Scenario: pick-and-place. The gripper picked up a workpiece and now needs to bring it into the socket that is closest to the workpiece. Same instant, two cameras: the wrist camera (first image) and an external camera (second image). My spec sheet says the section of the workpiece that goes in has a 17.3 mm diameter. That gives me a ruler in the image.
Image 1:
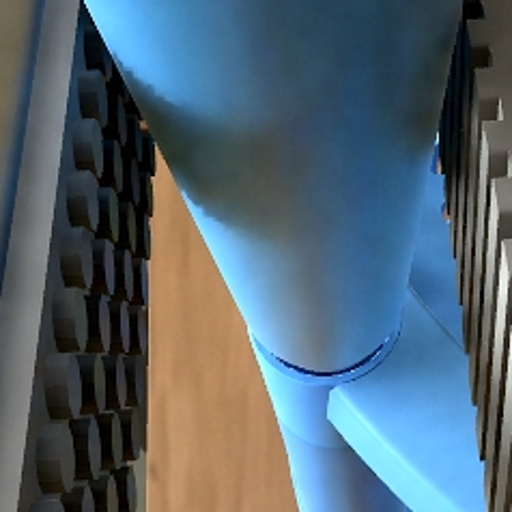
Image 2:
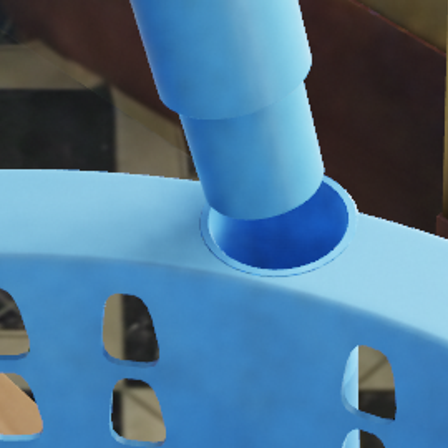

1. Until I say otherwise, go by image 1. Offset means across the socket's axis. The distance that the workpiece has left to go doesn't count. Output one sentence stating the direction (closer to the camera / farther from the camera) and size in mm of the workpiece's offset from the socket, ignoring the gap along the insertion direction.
The workpiece is 2.3 mm closer to the camera.
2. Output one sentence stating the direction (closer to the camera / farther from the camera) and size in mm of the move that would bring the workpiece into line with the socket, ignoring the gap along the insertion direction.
Move it 2.3 mm farther from the camera.
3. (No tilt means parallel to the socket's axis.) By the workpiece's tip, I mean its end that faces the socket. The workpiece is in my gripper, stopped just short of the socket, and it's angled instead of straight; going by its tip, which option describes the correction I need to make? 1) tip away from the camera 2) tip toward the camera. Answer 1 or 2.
2
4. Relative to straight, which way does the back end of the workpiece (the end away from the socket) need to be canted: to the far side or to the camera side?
Far side
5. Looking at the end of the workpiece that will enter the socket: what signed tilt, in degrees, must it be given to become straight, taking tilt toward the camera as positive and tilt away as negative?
14°
